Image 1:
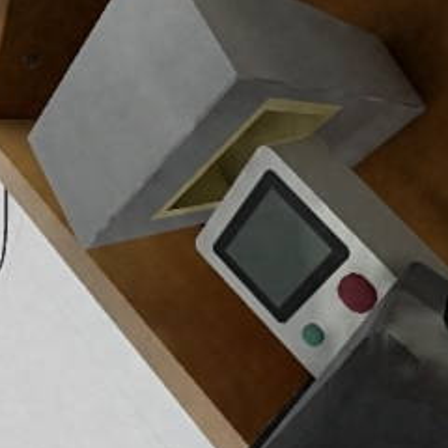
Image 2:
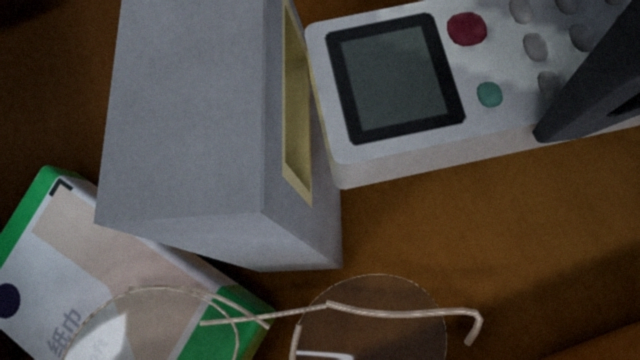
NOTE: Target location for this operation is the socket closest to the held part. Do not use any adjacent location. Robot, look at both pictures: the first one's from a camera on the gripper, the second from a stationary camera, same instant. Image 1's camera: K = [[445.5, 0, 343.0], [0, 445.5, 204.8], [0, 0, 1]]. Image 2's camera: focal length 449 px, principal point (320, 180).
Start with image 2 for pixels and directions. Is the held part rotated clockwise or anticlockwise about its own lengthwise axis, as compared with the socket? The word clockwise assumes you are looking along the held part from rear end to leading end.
Anticlockwise
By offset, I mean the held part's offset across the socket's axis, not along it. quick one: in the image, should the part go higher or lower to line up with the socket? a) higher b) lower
a
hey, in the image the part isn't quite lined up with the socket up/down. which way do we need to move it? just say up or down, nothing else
up
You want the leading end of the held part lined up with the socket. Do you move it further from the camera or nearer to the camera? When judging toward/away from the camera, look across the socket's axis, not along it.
Further
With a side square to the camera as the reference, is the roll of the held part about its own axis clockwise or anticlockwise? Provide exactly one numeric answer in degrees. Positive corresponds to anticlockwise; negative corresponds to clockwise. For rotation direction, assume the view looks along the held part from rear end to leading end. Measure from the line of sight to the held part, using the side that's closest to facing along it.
-25
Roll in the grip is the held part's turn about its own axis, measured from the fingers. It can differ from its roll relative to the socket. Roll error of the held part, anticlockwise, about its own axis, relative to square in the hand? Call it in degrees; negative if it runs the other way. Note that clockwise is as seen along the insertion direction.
8
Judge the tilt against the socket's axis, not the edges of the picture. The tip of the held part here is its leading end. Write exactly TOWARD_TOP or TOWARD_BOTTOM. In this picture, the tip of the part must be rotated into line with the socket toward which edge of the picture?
TOWARD_TOP
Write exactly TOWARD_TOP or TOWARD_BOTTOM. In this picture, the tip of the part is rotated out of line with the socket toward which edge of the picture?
TOWARD_BOTTOM
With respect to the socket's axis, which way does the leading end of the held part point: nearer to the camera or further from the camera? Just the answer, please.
Nearer
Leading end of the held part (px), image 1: (251, 186)
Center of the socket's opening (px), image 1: (247, 162)
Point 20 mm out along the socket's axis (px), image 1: (283, 223)
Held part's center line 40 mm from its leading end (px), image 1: (351, 290)
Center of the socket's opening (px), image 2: (298, 103)
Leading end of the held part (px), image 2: (319, 112)
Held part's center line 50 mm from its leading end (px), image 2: (496, 75)
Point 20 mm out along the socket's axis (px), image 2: (369, 95)
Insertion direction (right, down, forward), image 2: [-0.98, 0.08, 0.17]
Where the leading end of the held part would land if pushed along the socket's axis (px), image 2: (298, 114)
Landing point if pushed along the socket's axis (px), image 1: (241, 169)
